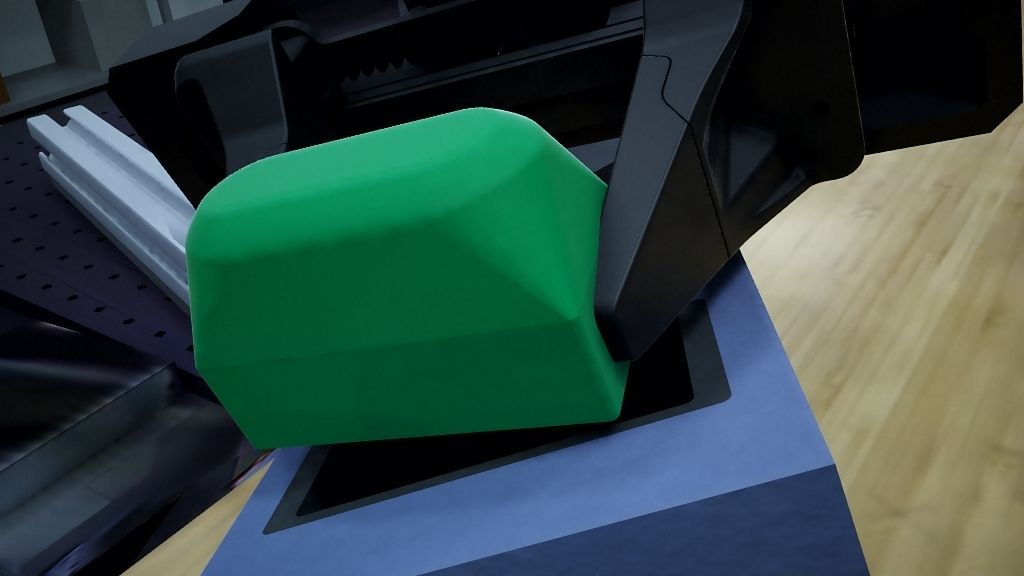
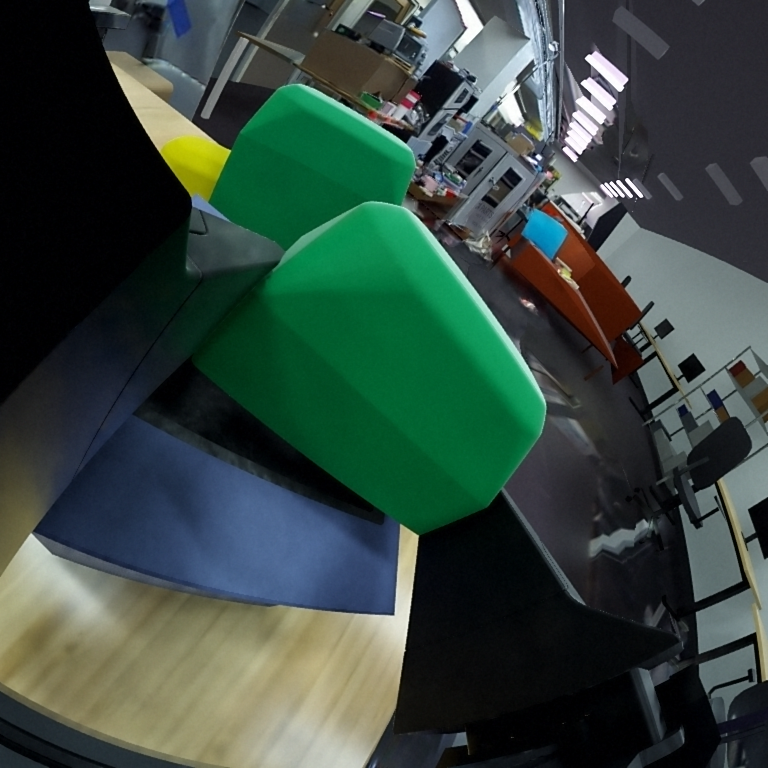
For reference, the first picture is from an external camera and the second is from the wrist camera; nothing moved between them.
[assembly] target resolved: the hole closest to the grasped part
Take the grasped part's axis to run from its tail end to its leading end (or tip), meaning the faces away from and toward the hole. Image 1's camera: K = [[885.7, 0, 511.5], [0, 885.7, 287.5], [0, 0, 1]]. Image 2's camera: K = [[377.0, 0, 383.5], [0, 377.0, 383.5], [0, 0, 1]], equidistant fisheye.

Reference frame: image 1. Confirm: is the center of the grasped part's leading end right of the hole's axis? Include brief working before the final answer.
Leading end at (448, 366), hole at (495, 409)
Gap along the axis ≈ 9.1 mm
Pushed straight in, it lands at (469, 412)
Its miss has a component of 25.5 px left
Scale that way ≈ 5.99 px/mm
Offset = 25.5 / 5.99 = 4.3 mm
Answer: No

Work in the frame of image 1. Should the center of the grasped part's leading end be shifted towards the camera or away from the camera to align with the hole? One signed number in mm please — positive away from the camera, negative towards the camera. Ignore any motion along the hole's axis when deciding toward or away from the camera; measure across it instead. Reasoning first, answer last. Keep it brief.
Image 1: leading end at (448, 366), hole at (495, 409)
Image 2: leading end at (333, 415), hole at (292, 408)
Let g be the gap along the axis, d the offset away from image 1's camera, and s the offset to the right in image 1
s ≈ -4.3 mm
In image 1 it looks 9.6 mm out along the axis: 0.91 g + 0.42 d + 0.01 s = 9.6
In image 2 it looks 4.8 mm across the axis (down is positive): 0.91 d - 0.42 s = 4.8
Solving: g = 9.1 mm, d = 3.3 mm
Answer: -3.3

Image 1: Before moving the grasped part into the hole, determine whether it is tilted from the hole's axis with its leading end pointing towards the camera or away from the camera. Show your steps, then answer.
If it were straight, the grasped part would be seen about 69° from end-on
It's seen about 56° from end-on
Its tail end leans 69 - 56 = 13° towards the camera, so its leading end points away from the camera
Answer: Away

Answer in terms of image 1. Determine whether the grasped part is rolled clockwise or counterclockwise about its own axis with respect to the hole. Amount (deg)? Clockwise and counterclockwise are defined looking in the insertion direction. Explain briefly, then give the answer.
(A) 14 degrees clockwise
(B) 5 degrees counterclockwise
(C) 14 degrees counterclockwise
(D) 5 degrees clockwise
Across its leading end, its midline runs from (292, 384) to (634, 345)
Matched to the hole, that would run from (277, 415) to (635, 313)
So it's rolled about 14° clockwise
Answer: A
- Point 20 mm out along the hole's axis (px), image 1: (448, 304)
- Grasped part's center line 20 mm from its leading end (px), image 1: (398, 272)
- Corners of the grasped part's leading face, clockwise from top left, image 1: (326, 327), (647, 281), (618, 421), (251, 451)
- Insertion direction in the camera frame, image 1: [0.37, 0.88, 0.31]
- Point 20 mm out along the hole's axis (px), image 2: (355, 383)
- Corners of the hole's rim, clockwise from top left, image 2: (203, 278), (381, 410), (372, 513), (142, 404)
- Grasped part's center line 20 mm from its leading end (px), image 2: (403, 369)
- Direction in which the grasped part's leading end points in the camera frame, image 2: [-0.76, 0.50, 0.41]
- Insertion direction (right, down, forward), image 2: [-0.79, 0.30, 0.53]
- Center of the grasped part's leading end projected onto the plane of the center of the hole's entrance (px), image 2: (306, 424)

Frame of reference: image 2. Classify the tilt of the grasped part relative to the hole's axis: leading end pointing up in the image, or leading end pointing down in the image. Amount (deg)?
12 degrees down

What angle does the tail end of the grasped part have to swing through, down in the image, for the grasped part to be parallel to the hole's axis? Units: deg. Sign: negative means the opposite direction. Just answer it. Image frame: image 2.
+12
